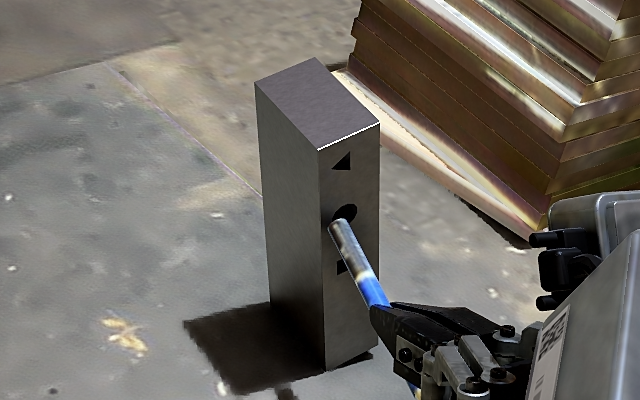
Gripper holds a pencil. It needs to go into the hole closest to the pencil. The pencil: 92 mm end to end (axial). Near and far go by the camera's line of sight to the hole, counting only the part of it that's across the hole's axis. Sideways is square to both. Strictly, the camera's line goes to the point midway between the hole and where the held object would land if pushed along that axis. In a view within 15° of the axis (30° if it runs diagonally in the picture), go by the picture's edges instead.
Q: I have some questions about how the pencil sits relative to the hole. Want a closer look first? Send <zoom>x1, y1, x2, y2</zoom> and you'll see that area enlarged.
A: <zoom>290, 170, 410, 290</zoom>
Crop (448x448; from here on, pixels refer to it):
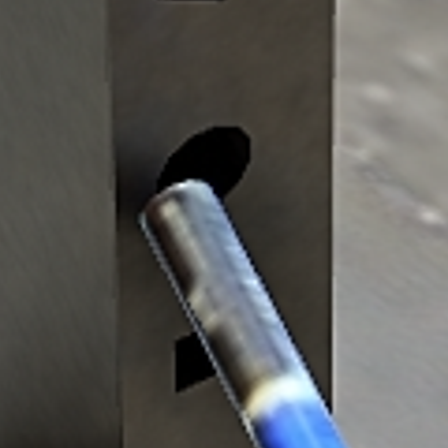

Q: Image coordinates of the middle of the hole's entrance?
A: (204, 170)

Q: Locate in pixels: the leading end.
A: (175, 205)

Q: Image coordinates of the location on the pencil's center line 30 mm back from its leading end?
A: (292, 428)

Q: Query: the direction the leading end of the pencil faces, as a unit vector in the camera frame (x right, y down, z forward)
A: [-0.40, -0.77, 0.50]

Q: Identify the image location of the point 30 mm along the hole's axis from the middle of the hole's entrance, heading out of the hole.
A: (360, 342)

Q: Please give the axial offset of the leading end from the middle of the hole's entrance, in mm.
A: 2 mm

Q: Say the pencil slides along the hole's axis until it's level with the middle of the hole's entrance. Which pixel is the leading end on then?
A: (167, 195)

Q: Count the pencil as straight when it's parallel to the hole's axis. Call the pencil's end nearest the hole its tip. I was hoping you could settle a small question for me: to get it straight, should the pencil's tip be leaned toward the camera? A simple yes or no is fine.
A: No

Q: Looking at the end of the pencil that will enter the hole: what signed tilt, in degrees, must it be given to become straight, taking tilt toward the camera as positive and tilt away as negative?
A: -6°

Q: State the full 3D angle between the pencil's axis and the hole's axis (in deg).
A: 14°
